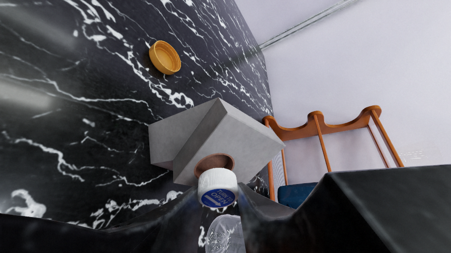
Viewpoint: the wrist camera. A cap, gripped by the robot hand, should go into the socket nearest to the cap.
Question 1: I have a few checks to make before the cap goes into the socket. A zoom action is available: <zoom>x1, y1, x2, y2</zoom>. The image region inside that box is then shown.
<zoom>160, 110, 260, 210</zoom>
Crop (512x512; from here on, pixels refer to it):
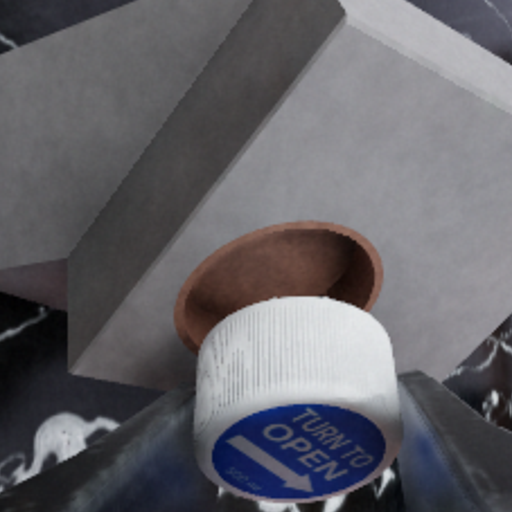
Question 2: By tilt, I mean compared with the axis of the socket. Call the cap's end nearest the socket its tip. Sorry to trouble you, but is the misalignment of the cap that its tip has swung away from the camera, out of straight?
Yes
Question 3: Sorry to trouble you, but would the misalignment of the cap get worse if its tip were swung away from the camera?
Yes
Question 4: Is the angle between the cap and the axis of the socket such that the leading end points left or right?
Right
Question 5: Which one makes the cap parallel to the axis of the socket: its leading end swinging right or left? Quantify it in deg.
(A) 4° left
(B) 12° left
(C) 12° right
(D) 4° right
B
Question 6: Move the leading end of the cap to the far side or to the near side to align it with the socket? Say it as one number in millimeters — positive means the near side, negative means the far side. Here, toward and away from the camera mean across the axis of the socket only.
6.2
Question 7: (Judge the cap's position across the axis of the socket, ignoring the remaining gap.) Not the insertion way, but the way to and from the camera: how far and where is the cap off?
6.2 mm too far from the camera
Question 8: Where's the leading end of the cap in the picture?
(295,358)
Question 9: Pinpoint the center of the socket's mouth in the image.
(282,299)
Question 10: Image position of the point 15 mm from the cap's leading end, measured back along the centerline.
(299,449)
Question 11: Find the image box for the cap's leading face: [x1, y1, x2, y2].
[198, 295, 391, 414]
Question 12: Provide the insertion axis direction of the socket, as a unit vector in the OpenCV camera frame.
[-0.28, -0.56, 0.78]
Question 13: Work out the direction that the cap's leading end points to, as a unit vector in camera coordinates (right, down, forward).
[-0.08, -0.57, 0.82]
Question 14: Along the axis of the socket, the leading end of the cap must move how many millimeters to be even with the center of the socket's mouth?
6.9 mm
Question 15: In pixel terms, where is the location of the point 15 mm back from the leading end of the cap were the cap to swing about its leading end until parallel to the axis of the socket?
(320,446)
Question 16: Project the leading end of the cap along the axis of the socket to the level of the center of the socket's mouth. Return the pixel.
(285,323)
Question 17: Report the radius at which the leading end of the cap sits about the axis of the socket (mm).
6.2 mm
